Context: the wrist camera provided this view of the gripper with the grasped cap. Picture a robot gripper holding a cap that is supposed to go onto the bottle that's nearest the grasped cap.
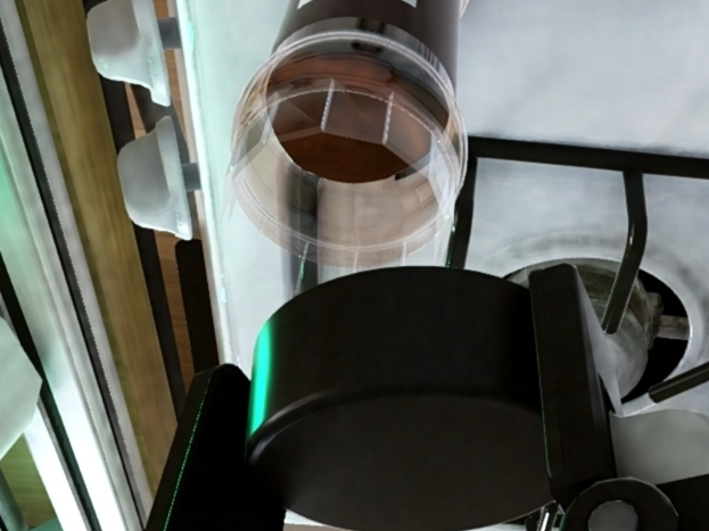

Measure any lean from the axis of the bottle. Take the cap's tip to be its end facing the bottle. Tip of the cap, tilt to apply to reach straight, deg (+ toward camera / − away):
-8°
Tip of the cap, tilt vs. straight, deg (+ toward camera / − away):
8°
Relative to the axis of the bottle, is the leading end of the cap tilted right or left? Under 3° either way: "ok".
left
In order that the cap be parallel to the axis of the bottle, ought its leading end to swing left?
no
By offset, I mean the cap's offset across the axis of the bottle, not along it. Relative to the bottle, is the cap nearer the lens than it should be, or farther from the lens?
Nearer
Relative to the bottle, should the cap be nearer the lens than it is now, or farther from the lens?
Farther
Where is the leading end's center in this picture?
[416, 362]
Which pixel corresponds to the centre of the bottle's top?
[336, 223]
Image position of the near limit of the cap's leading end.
[441, 264]
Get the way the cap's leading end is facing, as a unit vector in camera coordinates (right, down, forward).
[-0.04, -0.80, 0.60]
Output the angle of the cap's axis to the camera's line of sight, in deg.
58
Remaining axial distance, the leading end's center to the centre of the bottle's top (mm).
37 mm
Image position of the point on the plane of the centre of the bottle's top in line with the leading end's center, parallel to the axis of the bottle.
[428, 212]
